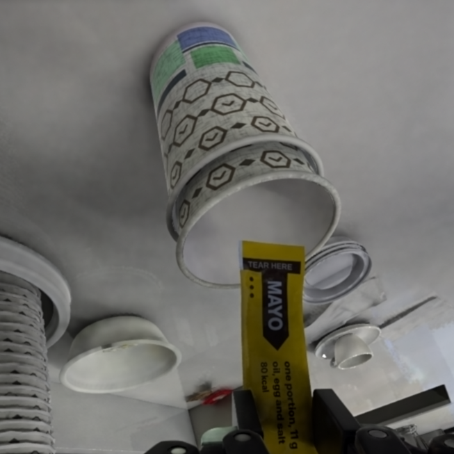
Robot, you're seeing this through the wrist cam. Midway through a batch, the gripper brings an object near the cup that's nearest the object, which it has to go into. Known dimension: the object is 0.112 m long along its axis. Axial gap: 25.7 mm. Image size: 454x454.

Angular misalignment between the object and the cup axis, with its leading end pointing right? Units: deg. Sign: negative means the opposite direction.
+15
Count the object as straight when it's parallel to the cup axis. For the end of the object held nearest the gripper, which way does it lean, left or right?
left
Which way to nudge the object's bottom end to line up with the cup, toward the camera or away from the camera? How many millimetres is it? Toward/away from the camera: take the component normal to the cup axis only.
32.7 mm away
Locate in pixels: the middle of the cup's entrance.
[258, 240]
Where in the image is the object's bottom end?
[271, 242]
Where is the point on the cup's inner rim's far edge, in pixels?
[272, 276]
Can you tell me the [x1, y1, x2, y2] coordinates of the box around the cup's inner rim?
[182, 179, 335, 286]
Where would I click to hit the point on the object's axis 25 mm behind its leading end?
[274, 293]
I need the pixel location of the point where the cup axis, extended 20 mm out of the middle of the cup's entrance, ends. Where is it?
[270, 271]
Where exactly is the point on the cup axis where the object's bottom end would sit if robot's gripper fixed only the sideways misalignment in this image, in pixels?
[273, 280]
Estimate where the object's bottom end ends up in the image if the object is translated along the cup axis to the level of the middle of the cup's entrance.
[254, 198]
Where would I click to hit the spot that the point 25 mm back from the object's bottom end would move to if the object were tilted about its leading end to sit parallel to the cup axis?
[289, 289]
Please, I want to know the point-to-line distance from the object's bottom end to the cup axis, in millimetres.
33.2
